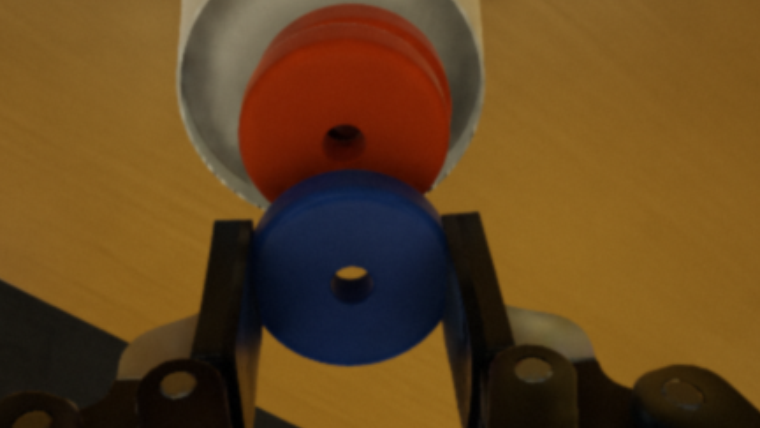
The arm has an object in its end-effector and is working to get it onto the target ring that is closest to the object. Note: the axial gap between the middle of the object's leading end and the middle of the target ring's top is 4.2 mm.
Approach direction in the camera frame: [-0.03, -0.61, 0.79]
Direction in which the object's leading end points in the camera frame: [-0.03, -0.53, 0.85]
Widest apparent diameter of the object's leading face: 200 px
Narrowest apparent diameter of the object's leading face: 172 px
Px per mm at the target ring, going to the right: 5.7
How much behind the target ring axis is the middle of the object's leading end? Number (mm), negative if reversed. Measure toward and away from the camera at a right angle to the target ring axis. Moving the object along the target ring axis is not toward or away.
21.5
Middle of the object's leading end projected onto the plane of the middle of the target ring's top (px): [349, 245]
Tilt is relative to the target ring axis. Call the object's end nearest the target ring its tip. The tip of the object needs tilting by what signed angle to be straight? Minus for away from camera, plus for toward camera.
+6°
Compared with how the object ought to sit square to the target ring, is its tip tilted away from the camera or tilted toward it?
Away from the camera
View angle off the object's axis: 30 deg
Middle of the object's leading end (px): [350, 257]
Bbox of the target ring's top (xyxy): [238, 44, 449, 232]
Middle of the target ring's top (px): [344, 145]
